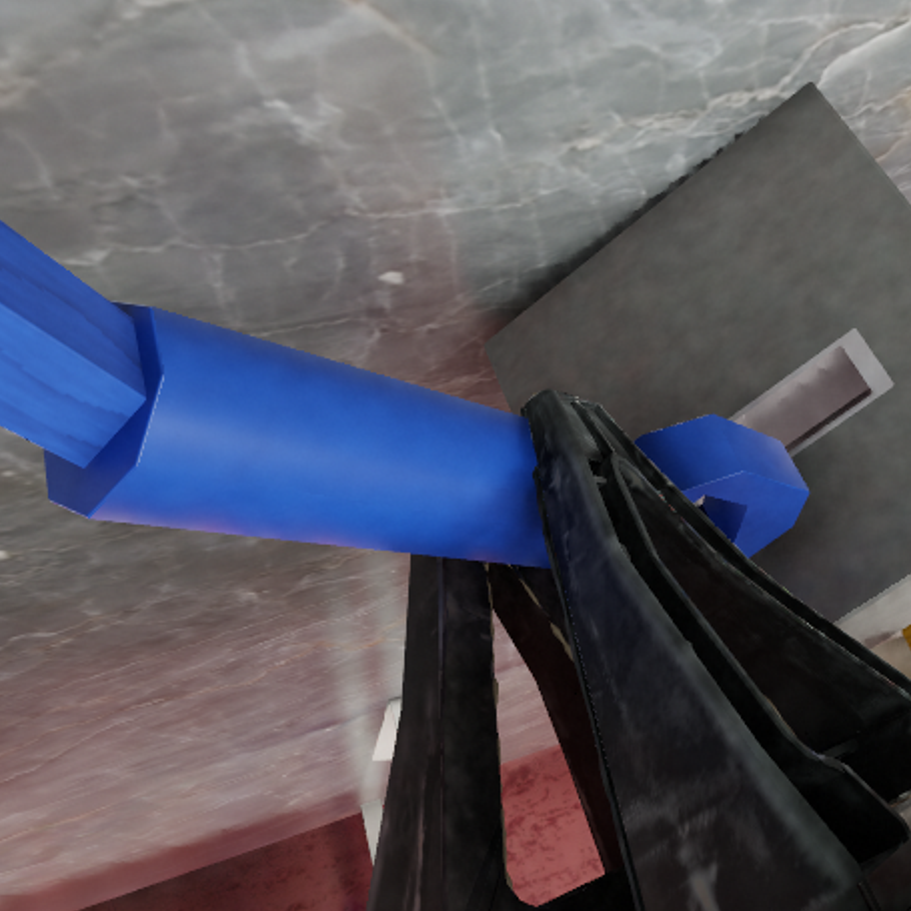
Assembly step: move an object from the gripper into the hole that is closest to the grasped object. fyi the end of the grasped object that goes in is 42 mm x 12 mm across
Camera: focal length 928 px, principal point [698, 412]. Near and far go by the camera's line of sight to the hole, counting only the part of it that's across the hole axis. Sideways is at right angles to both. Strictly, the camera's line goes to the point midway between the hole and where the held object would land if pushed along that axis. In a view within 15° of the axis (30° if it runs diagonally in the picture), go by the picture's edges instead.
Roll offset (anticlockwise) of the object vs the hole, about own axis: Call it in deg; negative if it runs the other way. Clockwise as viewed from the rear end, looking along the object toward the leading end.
-0.8
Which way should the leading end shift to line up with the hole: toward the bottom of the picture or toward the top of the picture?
up
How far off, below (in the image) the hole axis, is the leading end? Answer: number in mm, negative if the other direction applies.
22.2
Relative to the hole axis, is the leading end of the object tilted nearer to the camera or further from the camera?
nearer
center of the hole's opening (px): [771, 429]
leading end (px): [733, 533]
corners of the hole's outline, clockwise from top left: [677, 462], [840, 344], [873, 392], [702, 511]
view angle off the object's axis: 30.9 deg
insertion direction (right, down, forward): [0.45, 0.28, 0.84]
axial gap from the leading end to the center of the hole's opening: 5.5 mm
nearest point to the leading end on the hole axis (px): [760, 421]
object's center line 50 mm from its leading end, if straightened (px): [594, 476]
